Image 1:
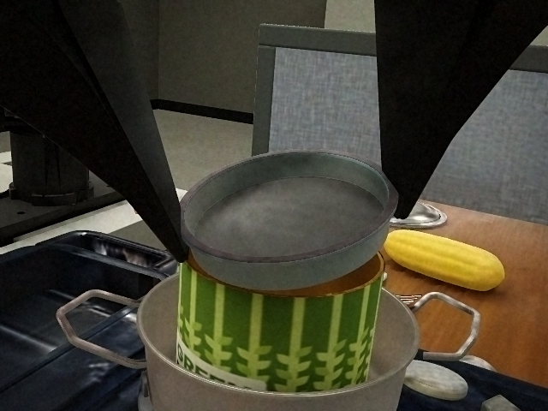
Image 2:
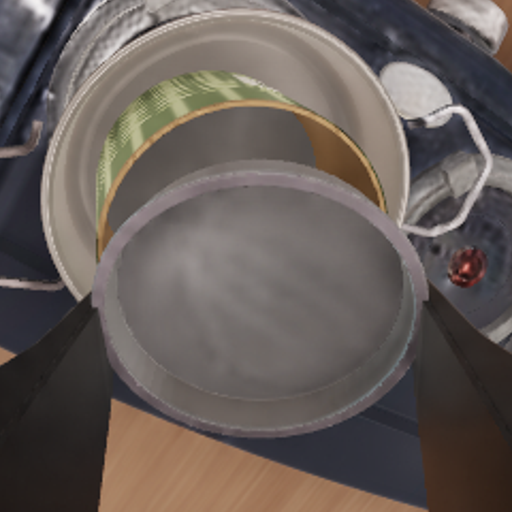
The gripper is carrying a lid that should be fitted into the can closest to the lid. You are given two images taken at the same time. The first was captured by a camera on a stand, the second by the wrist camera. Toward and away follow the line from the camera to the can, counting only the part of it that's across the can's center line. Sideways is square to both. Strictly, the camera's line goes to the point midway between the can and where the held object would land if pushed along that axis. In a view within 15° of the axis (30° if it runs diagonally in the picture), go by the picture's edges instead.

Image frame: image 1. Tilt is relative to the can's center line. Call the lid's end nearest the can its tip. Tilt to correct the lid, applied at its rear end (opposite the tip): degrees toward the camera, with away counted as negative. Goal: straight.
-13°
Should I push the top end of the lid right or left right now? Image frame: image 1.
Right
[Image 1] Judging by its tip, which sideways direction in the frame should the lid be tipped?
Left
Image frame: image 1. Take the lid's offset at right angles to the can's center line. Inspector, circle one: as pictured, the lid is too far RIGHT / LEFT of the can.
Right
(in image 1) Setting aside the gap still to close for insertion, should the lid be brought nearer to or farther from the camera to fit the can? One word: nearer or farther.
farther
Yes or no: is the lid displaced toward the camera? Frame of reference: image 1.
Yes
